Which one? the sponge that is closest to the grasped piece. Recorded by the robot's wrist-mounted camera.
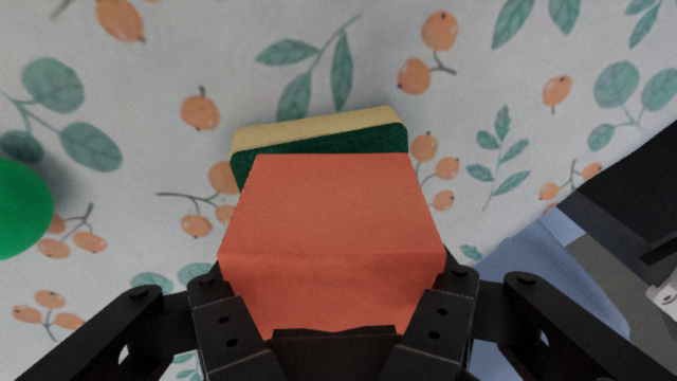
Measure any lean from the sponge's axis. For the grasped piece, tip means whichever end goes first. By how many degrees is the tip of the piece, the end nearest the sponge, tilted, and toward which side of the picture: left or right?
6° to the right

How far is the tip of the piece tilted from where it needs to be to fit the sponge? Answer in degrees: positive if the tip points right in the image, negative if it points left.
+6°

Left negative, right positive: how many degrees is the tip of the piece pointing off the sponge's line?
6°

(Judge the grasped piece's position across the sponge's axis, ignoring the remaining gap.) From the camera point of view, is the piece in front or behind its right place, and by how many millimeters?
In front, 8 mm

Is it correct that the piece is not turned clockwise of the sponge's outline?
No
